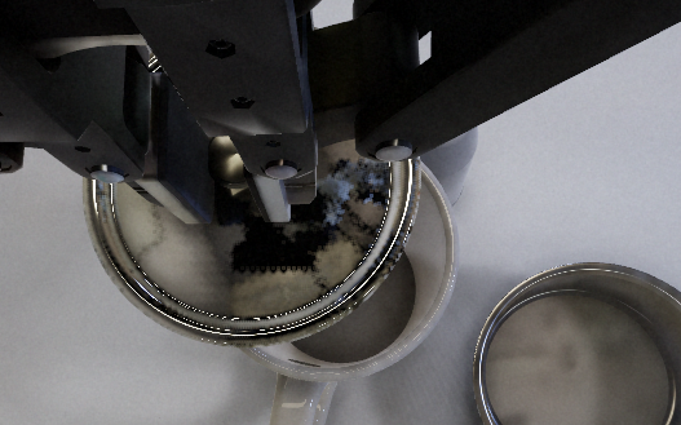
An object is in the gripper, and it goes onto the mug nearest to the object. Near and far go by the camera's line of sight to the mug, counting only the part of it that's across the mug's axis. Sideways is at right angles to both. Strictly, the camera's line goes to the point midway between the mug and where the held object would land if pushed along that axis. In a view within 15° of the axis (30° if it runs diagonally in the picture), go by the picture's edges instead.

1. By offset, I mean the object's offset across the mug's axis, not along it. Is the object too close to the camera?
No.
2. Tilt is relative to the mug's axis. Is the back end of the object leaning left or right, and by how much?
Right, 2°
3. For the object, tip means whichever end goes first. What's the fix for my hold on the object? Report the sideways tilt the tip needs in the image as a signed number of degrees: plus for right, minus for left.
2°
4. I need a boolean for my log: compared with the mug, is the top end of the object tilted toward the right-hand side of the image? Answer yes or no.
yes
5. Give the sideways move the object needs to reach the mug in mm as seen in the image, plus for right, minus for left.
+9 mm
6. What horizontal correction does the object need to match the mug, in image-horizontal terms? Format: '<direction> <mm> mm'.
right 9 mm
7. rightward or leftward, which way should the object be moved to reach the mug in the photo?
rightward
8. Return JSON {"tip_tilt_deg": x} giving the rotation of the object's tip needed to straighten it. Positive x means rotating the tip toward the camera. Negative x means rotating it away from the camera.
{"tip_tilt_deg": 5}
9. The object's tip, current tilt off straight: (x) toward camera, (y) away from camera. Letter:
y
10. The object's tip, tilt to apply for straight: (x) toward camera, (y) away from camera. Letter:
x
